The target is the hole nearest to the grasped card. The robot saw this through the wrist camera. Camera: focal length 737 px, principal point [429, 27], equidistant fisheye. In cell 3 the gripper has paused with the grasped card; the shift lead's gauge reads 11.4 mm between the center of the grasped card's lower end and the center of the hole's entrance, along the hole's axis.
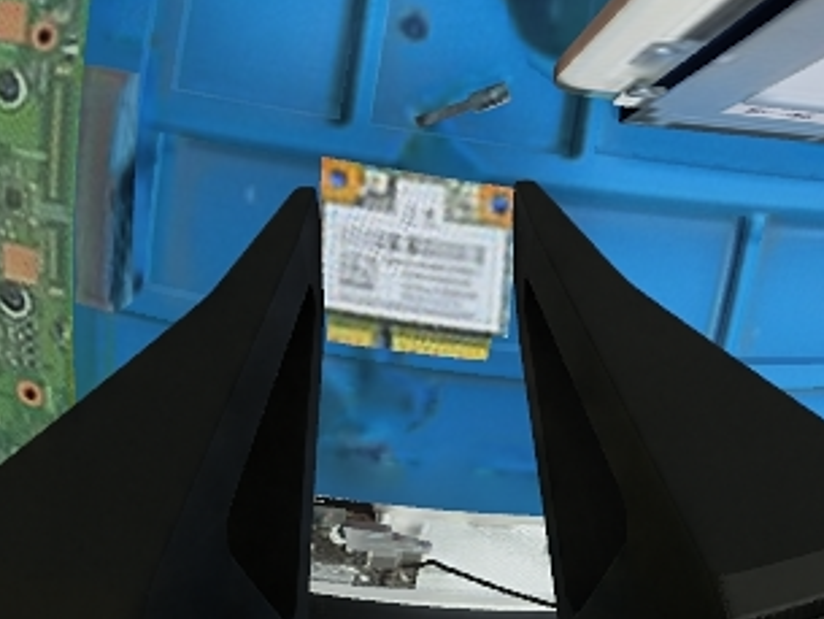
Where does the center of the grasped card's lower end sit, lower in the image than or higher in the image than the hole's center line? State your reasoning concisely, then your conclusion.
Leading end at [413, 259], hole at [447, 265]
Gap along the axis ≈ 11.4 mm
Pushed straight in, it lands at [414, 242]
Its miss has a component of 23.2 px toward the top of the picture
Scale that way ≈ 5.43 px/mm
Offset = 23.2 / 5.43 = 4.3 mm
Answer: higher
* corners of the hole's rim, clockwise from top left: [158, 131], [747, 215], [714, 364], [142, 289]
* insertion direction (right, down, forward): [-0.01, 0.05, 1.00]
